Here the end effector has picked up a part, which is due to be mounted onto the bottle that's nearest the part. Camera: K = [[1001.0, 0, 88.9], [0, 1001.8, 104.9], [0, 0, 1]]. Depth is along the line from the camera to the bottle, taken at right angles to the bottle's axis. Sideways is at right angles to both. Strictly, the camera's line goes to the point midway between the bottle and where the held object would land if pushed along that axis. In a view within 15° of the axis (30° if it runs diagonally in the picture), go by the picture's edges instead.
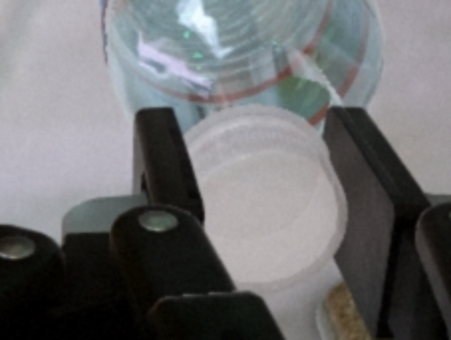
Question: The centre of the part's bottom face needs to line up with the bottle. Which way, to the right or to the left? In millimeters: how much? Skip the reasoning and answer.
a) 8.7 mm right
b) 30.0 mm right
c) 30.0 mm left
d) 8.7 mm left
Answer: a
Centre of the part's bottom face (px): (247, 179)
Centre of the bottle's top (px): (284, 138)
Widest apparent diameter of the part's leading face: 169 px
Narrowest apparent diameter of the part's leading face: 145 px
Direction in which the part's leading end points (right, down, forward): [-0.02, -0.42, 0.91]
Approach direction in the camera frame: [-0.01, -0.39, 0.92]
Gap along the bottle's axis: 16.4 mm
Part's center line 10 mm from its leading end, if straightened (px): (257, 208)
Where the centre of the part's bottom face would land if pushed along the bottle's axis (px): (233, 139)
